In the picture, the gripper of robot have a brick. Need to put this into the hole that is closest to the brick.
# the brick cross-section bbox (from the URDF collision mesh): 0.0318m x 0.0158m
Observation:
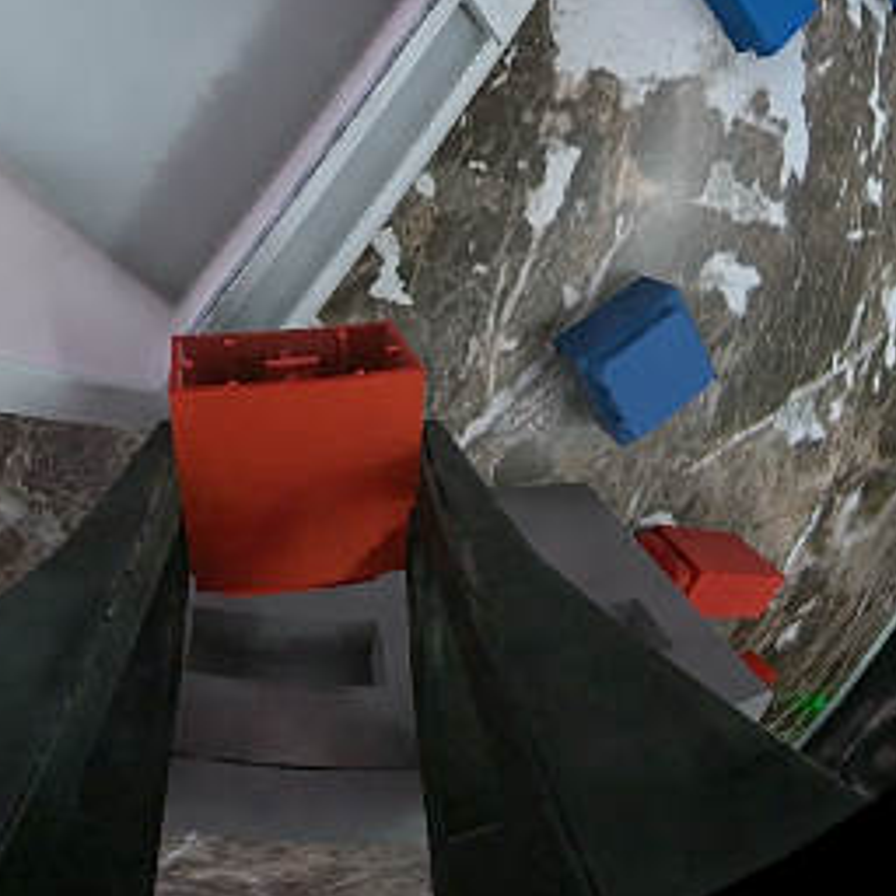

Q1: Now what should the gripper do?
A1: Tilt the brick's tail end 6° to the right and 11° further from the camera, pivoting on its leading end. Twist it 10° clockwise, as seen from its tail end. Shift the brick 5.7 mm further from the camera. Then slide it straight in.
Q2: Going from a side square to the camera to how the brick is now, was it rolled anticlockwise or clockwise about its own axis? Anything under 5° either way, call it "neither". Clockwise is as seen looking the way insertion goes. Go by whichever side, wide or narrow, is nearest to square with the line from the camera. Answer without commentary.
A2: anticlockwise
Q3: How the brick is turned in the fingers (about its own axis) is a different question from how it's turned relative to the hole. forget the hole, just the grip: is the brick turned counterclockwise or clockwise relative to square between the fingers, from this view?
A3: counterclockwise
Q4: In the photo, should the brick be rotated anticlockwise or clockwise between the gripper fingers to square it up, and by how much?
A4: It should be rotated 10° clockwise between the fingers.
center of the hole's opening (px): [283, 647]
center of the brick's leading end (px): [298, 569]
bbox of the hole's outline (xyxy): [175, 605, 388, 686]
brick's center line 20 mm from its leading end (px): [295, 484]
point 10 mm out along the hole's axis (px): [288, 611]
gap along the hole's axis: 24.8 mm
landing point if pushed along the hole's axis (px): [284, 667]
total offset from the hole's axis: 5.7 mm
